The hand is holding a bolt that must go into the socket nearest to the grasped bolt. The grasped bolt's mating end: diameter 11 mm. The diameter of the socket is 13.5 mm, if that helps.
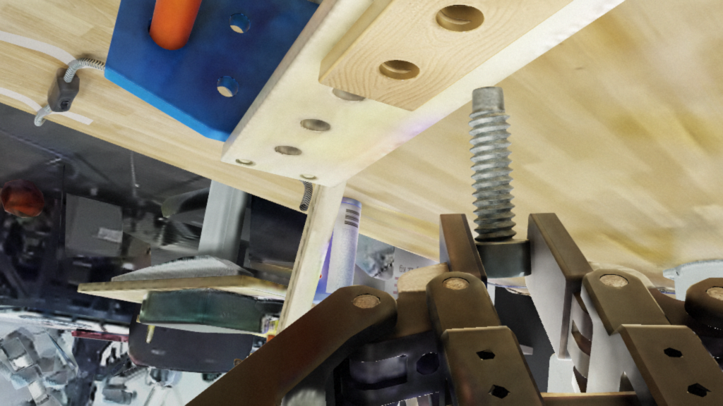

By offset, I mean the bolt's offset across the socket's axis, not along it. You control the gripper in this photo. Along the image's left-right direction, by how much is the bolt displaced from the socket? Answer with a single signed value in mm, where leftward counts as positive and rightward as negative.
-8.8 mm

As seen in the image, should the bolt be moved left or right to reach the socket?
Left

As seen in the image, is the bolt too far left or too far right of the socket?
Too far right

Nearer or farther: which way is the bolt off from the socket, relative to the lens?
Farther

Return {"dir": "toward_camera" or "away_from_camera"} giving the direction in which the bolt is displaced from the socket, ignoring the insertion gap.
{"dir": "away_from_camera"}

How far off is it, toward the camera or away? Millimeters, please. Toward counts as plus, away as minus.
-1.2 mm

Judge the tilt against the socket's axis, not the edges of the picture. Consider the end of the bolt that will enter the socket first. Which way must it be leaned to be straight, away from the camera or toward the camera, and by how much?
Away from the camera, 16.2°

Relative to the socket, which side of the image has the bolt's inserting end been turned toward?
Left

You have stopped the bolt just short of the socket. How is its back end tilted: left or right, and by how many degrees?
Right, 6.7°

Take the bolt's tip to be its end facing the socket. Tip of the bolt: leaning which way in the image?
Left
